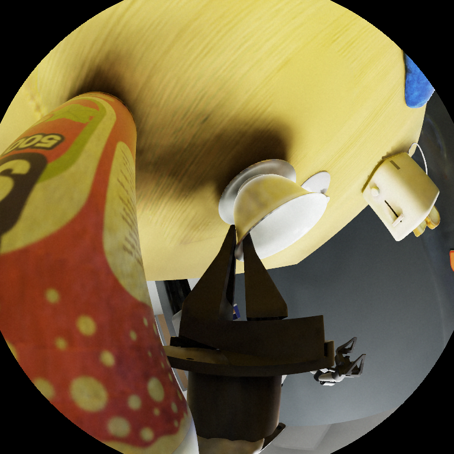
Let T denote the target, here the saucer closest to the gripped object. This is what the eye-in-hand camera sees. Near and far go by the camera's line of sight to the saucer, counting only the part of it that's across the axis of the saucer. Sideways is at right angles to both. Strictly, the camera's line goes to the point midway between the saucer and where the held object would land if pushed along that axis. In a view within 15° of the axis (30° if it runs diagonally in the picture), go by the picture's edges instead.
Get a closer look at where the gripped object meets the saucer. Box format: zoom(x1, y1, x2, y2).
zoom(130, 110, 310, 290)
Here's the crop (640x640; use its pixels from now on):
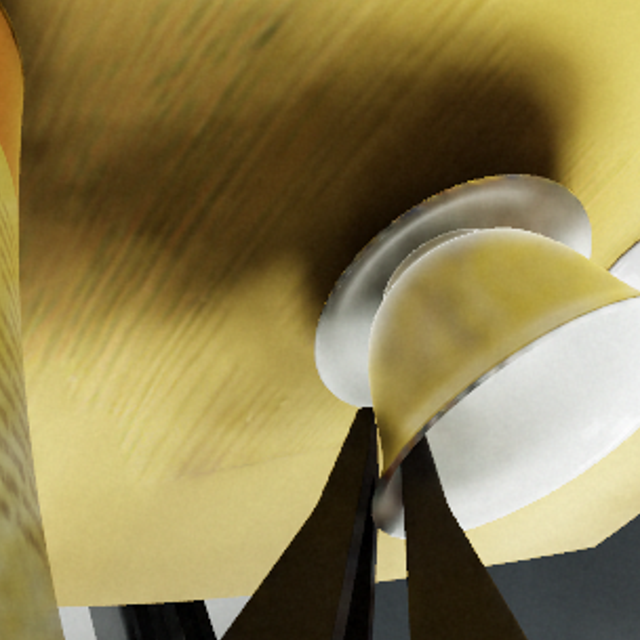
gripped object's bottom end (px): (444, 281)
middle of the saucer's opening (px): (465, 309)
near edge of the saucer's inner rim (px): (405, 228)
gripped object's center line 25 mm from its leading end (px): (492, 349)
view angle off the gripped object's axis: 54 degrees
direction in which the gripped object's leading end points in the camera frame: [-0.38, -0.78, 0.50]
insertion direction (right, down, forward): [-0.38, -0.77, 0.51]
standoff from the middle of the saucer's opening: 0.5 mm
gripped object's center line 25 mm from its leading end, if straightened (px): (492, 348)
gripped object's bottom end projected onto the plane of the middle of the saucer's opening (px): (443, 280)
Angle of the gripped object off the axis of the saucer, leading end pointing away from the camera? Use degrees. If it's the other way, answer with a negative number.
-1
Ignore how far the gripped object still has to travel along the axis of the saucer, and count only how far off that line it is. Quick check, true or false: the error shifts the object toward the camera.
True
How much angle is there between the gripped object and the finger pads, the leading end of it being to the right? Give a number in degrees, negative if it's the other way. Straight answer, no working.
-25
